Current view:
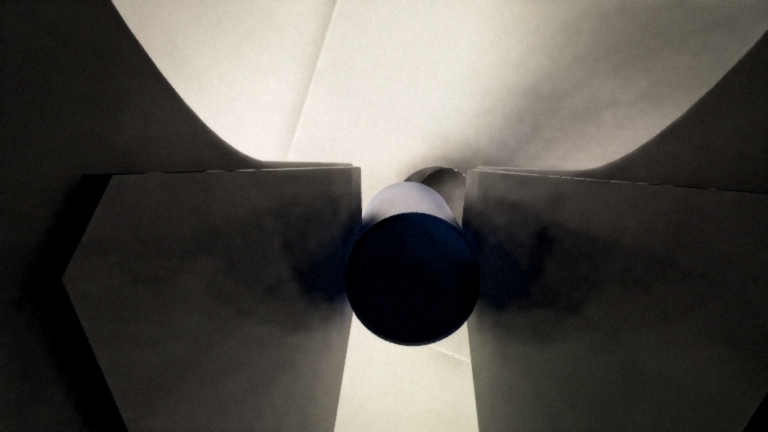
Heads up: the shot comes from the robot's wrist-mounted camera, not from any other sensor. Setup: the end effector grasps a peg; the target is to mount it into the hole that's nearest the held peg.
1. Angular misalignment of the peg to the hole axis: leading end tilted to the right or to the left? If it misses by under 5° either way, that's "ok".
left

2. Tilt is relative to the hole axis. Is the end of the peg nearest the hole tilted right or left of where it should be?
left

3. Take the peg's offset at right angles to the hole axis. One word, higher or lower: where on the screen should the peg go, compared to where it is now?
higher

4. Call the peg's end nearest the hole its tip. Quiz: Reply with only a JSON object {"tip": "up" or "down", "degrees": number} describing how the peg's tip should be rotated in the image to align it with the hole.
{"tip": "down", "degrees": 3}

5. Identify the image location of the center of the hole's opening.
(437, 213)

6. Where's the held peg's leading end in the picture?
(407, 226)

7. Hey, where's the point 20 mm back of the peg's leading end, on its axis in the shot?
(409, 243)

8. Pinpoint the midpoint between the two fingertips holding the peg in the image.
(407, 193)

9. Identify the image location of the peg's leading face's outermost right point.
(452, 225)

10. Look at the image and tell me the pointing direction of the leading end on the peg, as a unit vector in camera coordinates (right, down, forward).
[0.02, -0.12, 0.99]

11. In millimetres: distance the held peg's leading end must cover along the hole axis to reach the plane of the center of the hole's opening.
Hard to tell when looking along the axis: roughly 0 to 11 mm. A side view would help.

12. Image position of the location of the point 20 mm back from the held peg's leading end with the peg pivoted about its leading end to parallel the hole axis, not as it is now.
(373, 235)

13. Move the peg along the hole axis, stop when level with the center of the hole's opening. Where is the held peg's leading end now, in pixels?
(413, 224)
